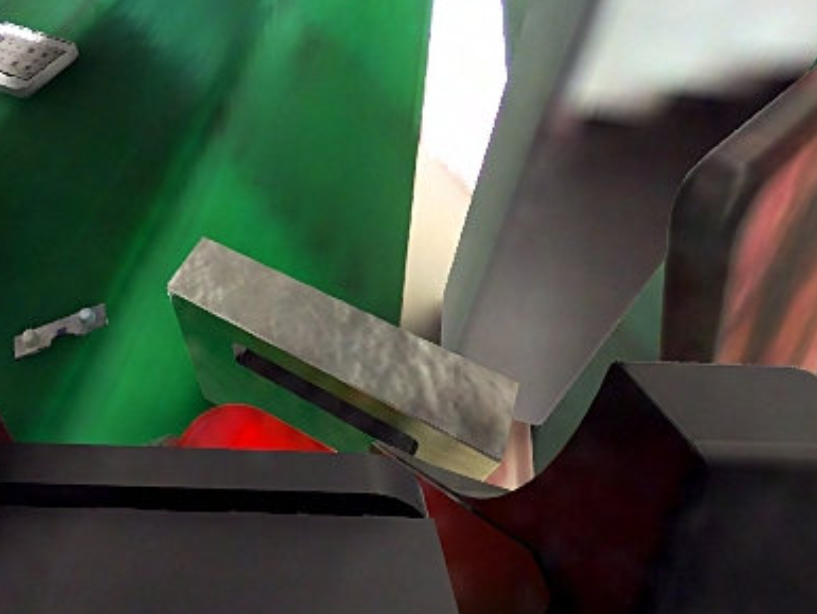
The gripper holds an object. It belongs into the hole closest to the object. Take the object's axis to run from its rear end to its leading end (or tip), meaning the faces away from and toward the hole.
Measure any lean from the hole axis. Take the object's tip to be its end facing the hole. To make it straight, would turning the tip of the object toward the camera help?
Yes
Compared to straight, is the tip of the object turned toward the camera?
No
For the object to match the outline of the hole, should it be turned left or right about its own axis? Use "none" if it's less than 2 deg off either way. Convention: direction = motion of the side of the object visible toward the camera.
none
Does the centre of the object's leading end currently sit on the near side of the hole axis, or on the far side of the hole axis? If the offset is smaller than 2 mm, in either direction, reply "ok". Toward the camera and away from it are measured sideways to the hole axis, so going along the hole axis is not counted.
ok
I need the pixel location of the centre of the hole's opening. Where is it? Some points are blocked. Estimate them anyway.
[318, 397]
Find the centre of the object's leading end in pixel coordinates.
[300, 439]
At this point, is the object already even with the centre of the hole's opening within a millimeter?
No
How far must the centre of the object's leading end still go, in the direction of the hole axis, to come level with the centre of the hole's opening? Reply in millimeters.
12.5 mm
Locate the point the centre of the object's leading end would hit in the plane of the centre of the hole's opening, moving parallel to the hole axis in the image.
[319, 397]
